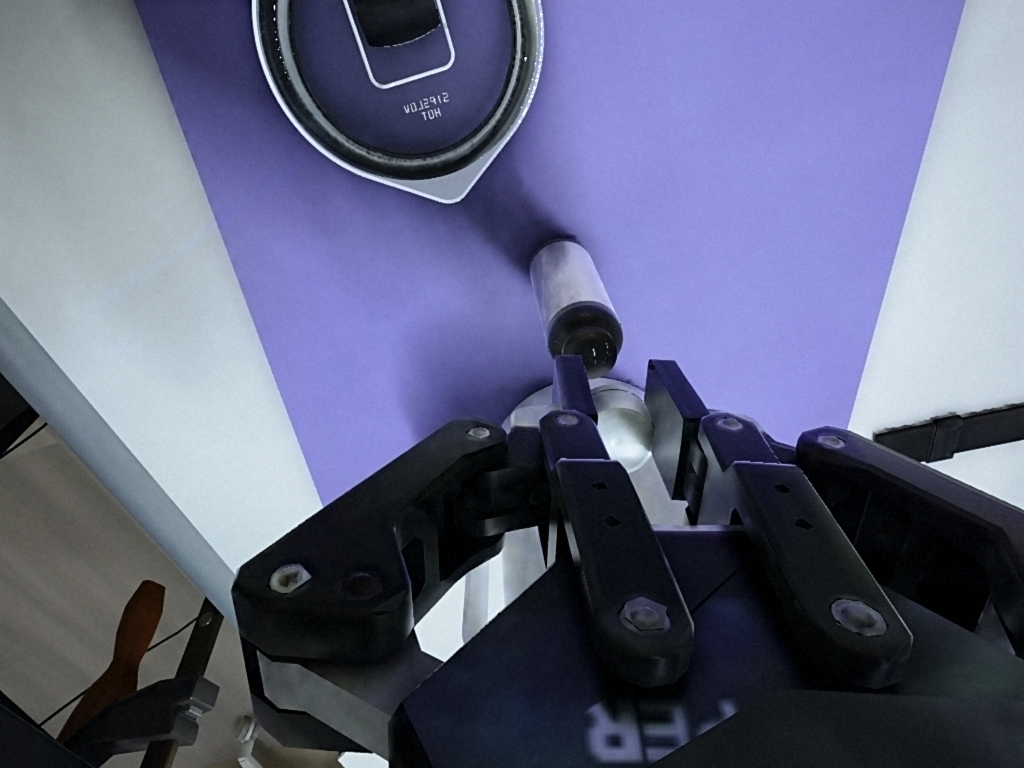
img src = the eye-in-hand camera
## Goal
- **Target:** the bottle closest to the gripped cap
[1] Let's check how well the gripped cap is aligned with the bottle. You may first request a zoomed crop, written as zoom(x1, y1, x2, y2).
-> zoom(510, 330, 710, 530)
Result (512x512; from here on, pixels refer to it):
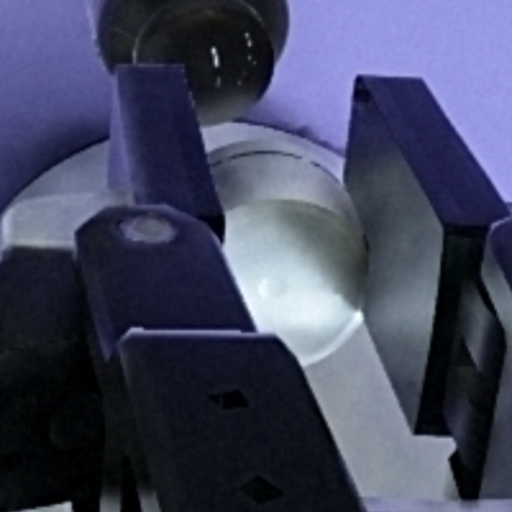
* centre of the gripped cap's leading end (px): (253, 226)
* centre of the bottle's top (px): (207, 70)
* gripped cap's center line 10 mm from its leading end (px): (268, 272)
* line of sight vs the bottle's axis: 33.7 degrees
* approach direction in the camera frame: [-0.07, -0.56, 0.82]
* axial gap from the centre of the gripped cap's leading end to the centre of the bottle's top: 20.5 mm
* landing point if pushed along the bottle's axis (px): (219, 123)
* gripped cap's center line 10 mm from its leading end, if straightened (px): (272, 284)
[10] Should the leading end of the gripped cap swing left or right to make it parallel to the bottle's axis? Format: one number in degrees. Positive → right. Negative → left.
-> -0.4
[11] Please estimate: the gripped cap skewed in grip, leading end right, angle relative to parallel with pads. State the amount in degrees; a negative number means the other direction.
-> -0.2
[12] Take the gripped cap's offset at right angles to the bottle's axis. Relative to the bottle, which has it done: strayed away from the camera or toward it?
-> away
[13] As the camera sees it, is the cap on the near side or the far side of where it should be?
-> the far side
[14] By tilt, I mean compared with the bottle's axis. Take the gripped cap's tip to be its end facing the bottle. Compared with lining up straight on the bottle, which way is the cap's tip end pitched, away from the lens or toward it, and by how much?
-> Away from the lens, 9.6°
